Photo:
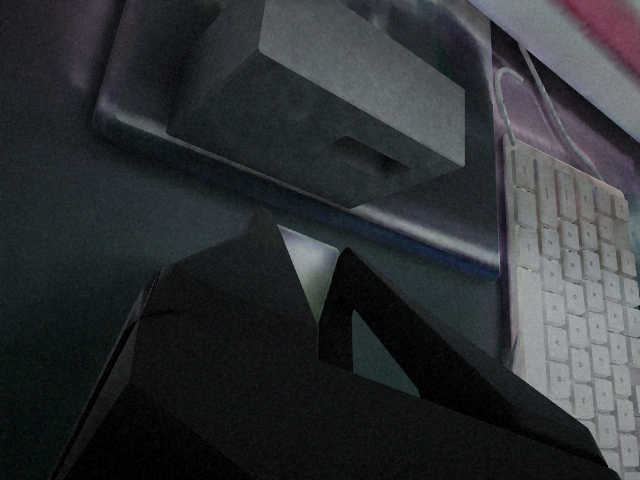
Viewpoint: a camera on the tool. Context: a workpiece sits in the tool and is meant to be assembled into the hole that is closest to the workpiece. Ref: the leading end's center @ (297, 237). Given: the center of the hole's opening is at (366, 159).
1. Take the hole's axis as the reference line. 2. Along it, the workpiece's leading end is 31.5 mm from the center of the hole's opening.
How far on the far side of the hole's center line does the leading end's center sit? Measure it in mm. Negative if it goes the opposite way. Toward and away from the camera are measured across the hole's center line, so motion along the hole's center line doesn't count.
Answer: -10.2
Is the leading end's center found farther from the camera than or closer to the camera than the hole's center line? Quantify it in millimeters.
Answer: Closer, 10.2 mm
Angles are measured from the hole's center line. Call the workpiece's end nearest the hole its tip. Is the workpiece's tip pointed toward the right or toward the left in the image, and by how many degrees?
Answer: Toward the right, 12°
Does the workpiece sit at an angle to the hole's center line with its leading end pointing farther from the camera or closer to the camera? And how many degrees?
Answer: Farther, 2°
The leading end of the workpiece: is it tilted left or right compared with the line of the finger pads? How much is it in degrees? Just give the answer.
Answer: 0°
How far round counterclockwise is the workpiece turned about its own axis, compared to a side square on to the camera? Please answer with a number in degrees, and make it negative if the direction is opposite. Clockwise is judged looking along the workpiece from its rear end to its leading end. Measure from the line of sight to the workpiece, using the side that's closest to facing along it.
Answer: -9
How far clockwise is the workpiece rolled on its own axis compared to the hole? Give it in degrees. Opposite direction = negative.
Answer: -21
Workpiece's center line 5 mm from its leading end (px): (292, 253)
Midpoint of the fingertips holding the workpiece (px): (296, 246)
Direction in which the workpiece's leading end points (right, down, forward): [0.29, -0.89, 0.35]
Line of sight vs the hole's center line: 62°
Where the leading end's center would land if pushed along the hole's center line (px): (308, 138)
